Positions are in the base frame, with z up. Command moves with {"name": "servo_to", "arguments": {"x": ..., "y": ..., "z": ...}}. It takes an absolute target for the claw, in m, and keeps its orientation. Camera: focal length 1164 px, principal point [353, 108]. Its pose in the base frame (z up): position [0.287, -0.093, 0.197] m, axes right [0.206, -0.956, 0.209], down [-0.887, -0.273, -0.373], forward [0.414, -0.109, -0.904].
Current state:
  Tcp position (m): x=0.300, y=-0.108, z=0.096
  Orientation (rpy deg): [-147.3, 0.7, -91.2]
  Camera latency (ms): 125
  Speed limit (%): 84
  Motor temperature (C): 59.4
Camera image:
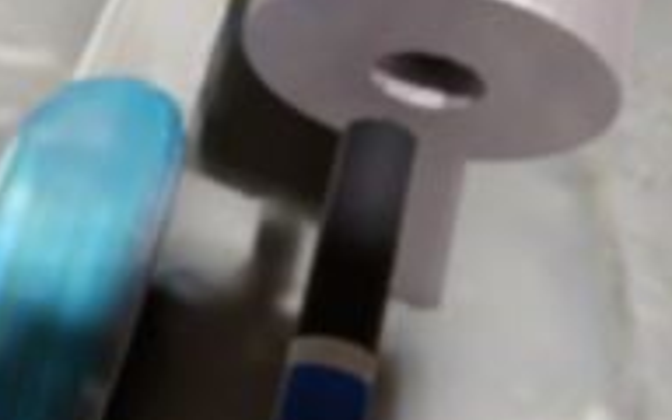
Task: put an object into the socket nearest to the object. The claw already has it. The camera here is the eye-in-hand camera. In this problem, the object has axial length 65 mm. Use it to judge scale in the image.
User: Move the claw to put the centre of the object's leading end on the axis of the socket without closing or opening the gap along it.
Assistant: {"name": "servo_to", "arguments": {"x": 0.300, "y": -0.110, "z": 0.103}}
